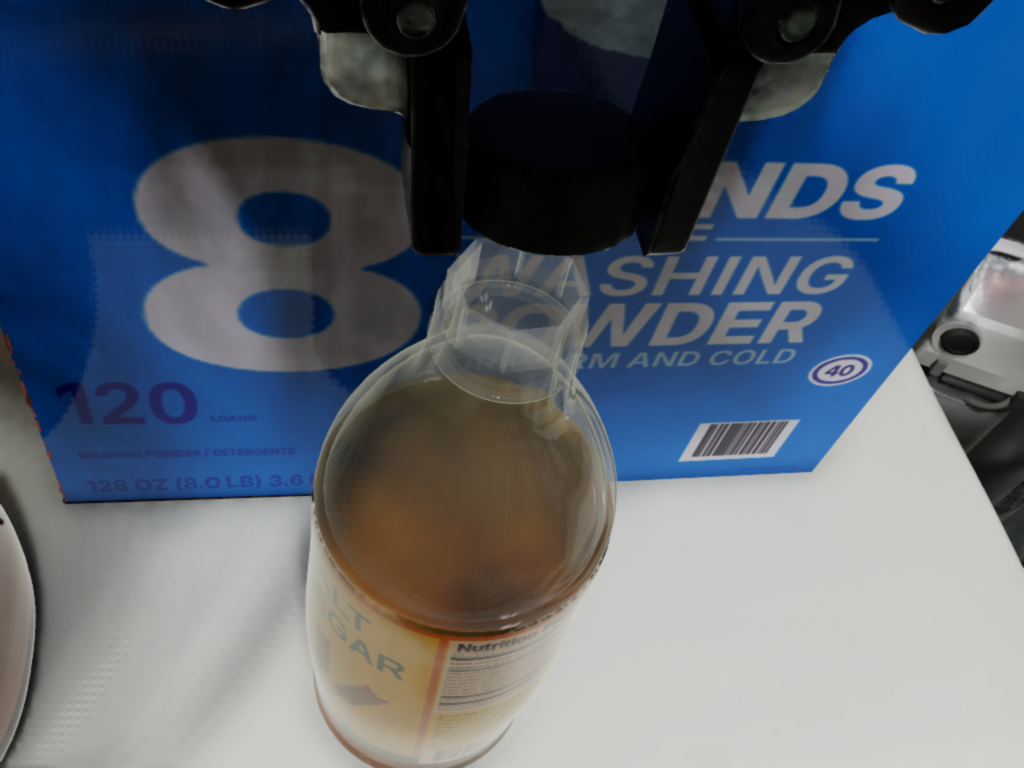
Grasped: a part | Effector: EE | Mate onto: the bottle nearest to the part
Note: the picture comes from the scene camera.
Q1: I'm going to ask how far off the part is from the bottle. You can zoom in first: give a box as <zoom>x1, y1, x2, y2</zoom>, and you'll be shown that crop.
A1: <zoom>340, 0, 650, 310</zoom>
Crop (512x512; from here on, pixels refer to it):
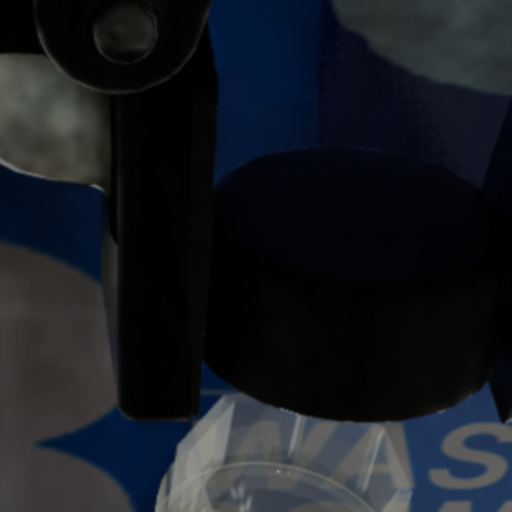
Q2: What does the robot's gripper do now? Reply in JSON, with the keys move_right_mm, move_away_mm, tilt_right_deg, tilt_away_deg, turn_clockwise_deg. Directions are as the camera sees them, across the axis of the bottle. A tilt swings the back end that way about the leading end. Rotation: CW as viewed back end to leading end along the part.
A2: {"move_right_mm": -1.4, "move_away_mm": -3.5, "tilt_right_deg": 7, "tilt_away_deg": -9, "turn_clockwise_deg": 0}
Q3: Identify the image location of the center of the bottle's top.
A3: (294, 467)
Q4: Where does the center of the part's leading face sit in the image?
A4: (344, 336)
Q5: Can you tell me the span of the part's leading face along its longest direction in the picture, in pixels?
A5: 309 px
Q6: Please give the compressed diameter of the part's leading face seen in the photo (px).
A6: 162 px
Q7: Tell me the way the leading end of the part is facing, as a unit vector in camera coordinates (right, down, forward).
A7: [-0.08, 0.74, 0.67]
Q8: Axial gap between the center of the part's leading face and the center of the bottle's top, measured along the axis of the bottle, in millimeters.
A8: 15.5 mm
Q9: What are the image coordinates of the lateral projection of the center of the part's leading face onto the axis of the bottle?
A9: (324, 355)
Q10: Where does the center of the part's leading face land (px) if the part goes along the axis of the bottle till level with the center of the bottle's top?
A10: (314, 448)
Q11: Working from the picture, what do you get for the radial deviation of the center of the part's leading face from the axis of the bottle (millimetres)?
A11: 3.7 mm
